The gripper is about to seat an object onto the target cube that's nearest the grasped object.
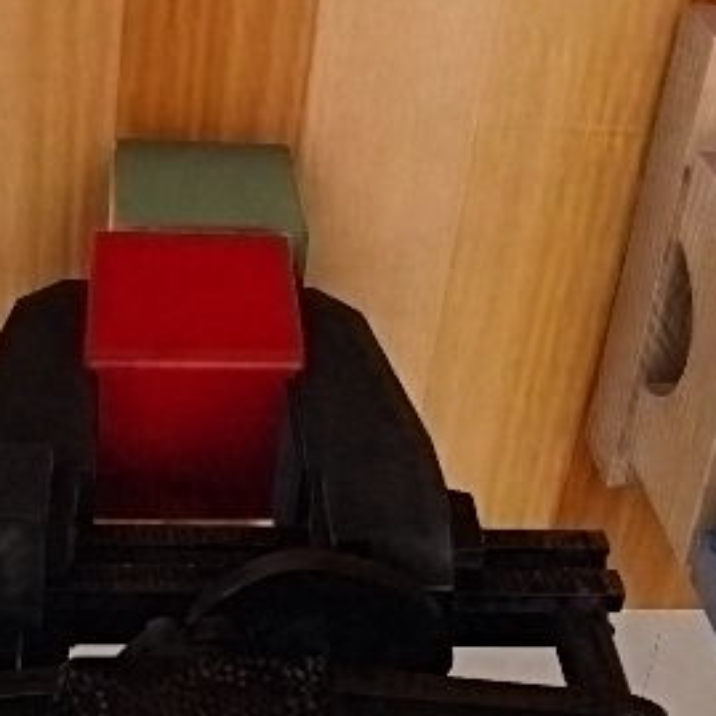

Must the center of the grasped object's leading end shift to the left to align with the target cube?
No
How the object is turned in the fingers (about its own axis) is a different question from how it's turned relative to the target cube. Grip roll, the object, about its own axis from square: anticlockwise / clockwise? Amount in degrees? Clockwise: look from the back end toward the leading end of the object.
0°
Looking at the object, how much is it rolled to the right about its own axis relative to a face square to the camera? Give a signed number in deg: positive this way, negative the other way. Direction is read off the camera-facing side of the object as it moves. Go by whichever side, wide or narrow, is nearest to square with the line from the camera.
4
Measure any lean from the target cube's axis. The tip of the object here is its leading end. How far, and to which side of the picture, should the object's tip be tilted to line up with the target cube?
2° to the left
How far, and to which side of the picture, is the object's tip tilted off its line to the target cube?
2° to the right
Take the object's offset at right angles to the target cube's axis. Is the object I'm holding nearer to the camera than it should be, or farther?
It's nearer than it should be.
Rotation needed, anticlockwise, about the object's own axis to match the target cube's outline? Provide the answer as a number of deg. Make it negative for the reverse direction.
-1
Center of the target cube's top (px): (205, 314)
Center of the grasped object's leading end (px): (186, 310)
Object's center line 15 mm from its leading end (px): (188, 376)
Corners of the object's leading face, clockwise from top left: (93, 225), (288, 230), (271, 387), (89, 385)
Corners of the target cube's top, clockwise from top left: (110, 225), (311, 230), (292, 395), (103, 393)
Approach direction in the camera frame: [-0.11, -0.45, 0.89]
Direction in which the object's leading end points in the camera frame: [-0.08, -0.51, 0.86]
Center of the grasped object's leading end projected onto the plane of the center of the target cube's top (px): (185, 302)
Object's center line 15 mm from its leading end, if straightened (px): (190, 371)
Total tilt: 4°
